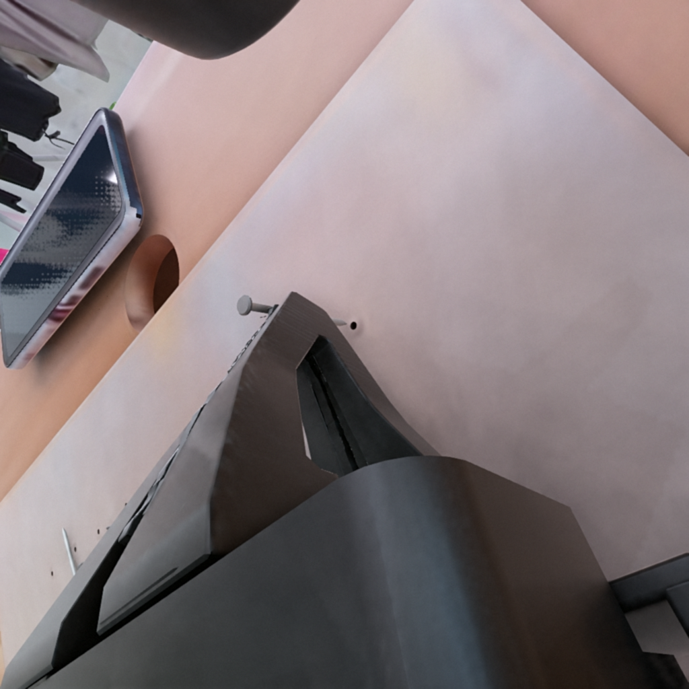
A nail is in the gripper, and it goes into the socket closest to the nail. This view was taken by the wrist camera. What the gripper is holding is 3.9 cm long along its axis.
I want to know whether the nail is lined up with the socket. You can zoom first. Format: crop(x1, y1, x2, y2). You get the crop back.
crop(290, 260, 390, 360)
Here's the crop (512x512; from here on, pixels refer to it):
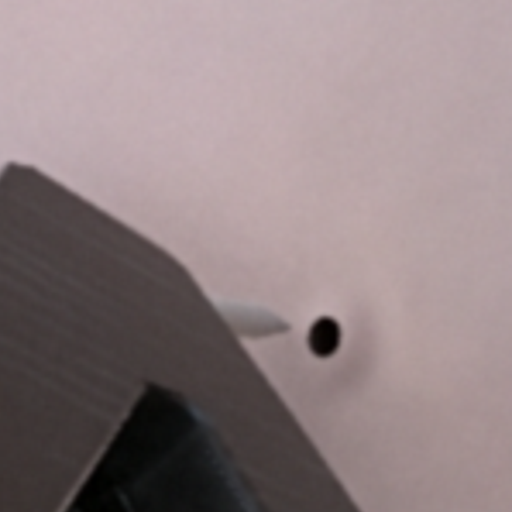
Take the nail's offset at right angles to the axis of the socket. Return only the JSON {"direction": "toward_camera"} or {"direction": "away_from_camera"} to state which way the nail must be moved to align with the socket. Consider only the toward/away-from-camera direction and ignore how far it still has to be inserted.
{"direction": "toward_camera"}
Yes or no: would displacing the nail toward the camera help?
Yes
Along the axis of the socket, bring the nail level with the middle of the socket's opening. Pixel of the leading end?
[293, 328]
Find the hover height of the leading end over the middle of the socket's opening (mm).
0.5
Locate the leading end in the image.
[288, 327]
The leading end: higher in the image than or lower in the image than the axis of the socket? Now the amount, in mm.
0.1 mm higher
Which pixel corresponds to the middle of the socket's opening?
[324, 336]
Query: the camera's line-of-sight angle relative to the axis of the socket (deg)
37
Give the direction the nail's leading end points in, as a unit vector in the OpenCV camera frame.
[0.62, 0.07, 0.78]
